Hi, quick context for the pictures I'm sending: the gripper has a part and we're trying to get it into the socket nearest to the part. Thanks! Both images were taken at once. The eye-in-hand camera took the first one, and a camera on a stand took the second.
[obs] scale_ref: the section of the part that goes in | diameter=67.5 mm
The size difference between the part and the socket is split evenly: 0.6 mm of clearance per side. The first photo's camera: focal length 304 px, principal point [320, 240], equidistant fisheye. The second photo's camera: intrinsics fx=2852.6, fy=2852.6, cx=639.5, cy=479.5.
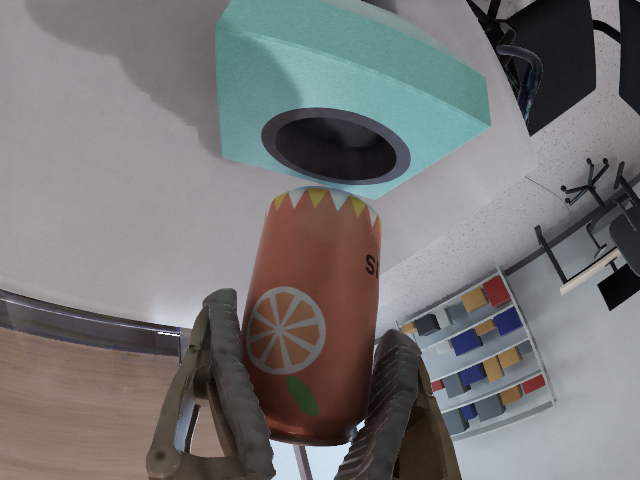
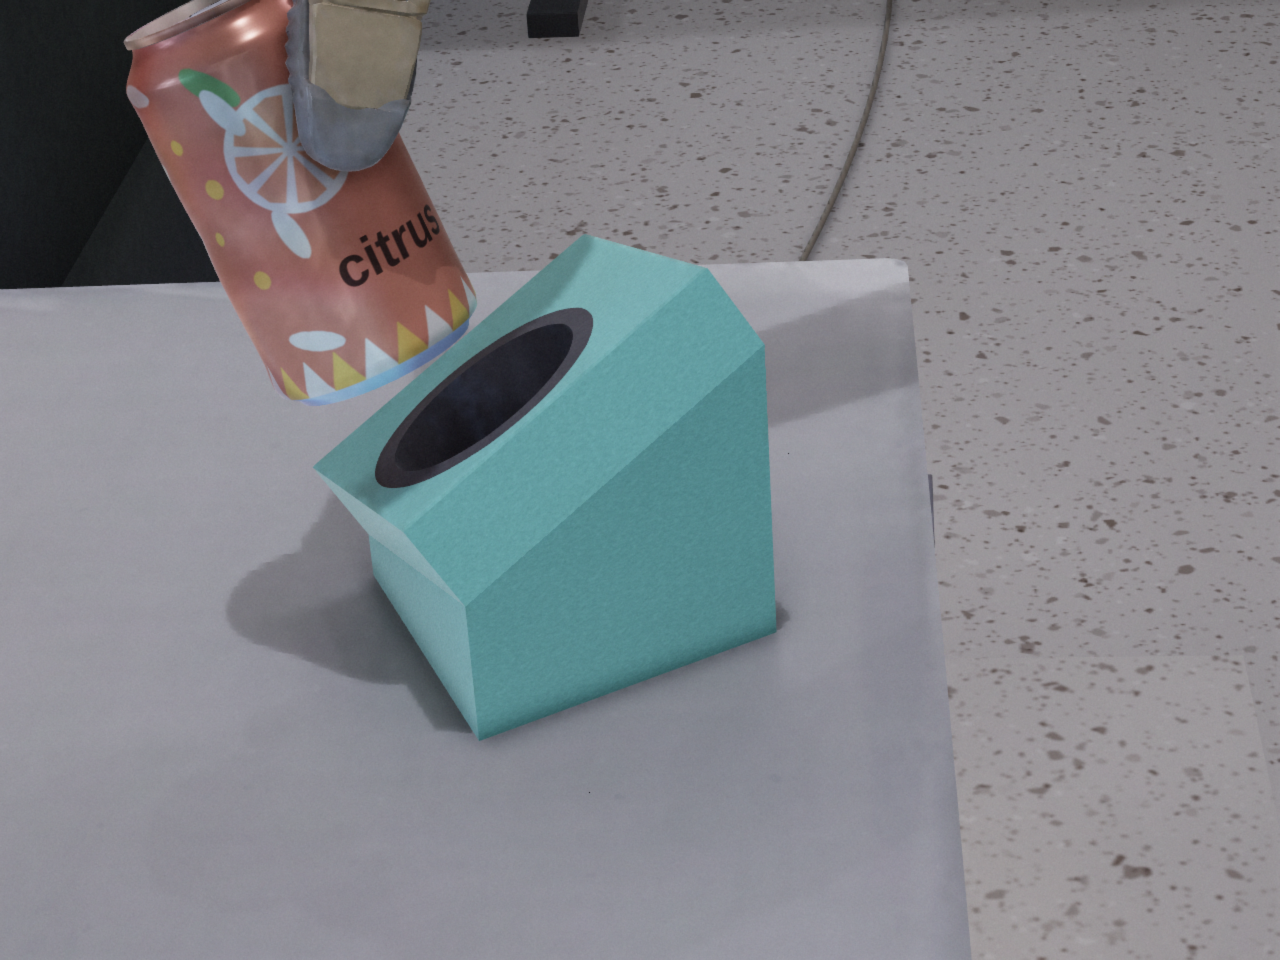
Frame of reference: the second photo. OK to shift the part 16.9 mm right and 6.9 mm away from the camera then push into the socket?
No. Swing the part's rear end 12.7° left, pivoting on its leading end. Then make that move, and push it straight in.
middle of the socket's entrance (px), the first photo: [334, 153]
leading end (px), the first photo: [324, 212]
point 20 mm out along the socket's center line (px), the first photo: [328, 186]
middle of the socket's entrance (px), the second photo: [483, 396]
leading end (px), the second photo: [386, 364]
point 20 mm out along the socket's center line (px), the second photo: [444, 347]
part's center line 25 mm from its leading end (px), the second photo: [350, 291]
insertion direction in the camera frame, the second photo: [0.58, 0.74, 0.35]
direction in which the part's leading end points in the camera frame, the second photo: [0.40, 0.86, 0.31]
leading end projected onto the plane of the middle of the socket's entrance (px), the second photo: [444, 435]
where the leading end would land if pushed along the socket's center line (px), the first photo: [333, 167]
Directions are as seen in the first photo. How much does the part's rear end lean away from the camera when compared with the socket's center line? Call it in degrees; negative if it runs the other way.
-12.5
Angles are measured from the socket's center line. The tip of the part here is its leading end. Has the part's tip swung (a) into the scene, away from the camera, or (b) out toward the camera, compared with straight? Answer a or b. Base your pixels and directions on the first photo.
a
